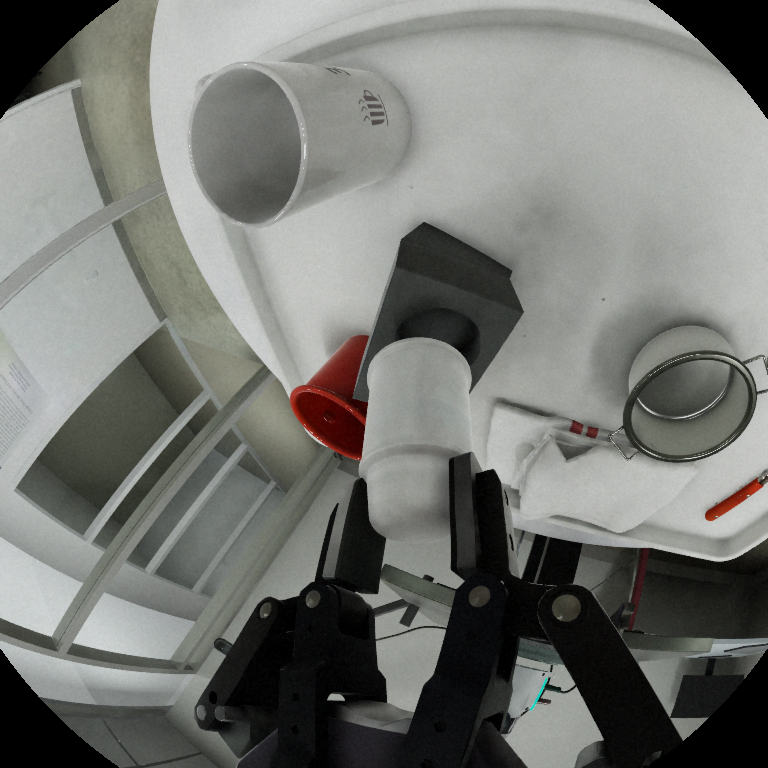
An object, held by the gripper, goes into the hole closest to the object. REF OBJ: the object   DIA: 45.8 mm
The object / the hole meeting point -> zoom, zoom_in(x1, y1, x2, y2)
zoom_in(140, 150, 600, 610)
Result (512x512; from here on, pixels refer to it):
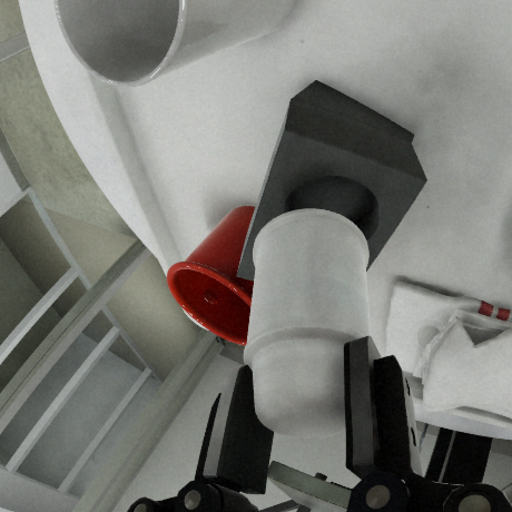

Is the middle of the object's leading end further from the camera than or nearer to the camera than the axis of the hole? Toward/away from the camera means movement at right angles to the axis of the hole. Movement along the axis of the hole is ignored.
nearer

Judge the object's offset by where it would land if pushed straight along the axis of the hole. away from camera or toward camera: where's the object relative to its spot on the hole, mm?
toward camera, 8.7 mm

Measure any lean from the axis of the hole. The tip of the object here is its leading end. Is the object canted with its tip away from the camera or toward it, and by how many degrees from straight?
Tip away from the camera, 2.6°

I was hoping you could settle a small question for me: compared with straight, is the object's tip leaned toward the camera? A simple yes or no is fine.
No

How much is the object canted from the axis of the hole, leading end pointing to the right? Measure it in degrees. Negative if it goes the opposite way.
-1.7

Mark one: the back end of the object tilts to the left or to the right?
right

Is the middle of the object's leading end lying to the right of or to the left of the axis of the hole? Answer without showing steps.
left

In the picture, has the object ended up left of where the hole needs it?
Yes
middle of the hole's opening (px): [331, 217]
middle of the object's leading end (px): [310, 255]
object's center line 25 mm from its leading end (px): [310, 303]
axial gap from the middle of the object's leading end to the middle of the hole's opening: 35.7 mm
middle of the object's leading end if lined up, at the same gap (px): [332, 271]
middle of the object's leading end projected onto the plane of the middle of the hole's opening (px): [313, 202]
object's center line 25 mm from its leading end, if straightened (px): [307, 305]
